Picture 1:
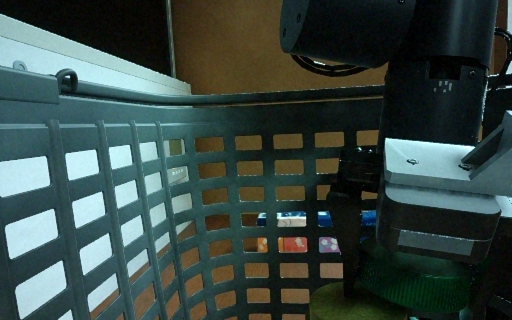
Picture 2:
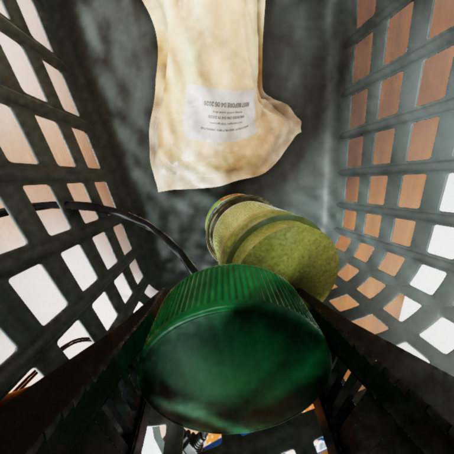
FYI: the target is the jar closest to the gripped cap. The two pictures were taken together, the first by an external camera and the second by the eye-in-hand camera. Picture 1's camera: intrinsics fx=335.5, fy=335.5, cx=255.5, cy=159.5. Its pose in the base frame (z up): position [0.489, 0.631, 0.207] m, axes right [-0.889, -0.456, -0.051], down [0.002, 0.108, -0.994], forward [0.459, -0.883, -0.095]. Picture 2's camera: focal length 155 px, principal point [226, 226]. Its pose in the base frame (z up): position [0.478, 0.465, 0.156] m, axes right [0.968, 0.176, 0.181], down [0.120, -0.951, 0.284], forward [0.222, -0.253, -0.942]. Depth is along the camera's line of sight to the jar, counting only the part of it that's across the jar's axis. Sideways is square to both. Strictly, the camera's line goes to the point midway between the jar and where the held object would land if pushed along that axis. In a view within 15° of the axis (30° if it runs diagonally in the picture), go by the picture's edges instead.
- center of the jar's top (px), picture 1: [356, 302]
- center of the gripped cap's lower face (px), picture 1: [408, 283]
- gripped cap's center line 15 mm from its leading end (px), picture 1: [411, 261]
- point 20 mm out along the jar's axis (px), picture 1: [355, 271]
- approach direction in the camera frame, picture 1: [0.05, 0.99, 0.10]
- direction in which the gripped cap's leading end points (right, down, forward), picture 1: [-0.09, 0.99, 0.12]
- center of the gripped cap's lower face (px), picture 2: [232, 326]
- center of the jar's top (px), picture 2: [289, 280]
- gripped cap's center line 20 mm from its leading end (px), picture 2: [236, 382]
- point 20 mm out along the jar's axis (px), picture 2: [318, 311]
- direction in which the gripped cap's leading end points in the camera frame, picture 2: [-0.04, -0.31, 0.95]
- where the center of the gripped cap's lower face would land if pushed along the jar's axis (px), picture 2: [228, 312]
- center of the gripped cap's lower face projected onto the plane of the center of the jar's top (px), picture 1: [408, 296]
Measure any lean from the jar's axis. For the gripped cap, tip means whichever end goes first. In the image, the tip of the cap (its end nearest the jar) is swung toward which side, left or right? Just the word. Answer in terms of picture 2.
right
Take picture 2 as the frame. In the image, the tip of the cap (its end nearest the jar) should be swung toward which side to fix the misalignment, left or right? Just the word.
left
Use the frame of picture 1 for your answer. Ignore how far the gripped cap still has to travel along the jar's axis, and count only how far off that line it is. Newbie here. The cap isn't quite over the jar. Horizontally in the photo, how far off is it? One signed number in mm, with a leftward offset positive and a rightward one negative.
-31 mm
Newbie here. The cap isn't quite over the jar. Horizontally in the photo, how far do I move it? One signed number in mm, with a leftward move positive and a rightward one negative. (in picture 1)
+31 mm
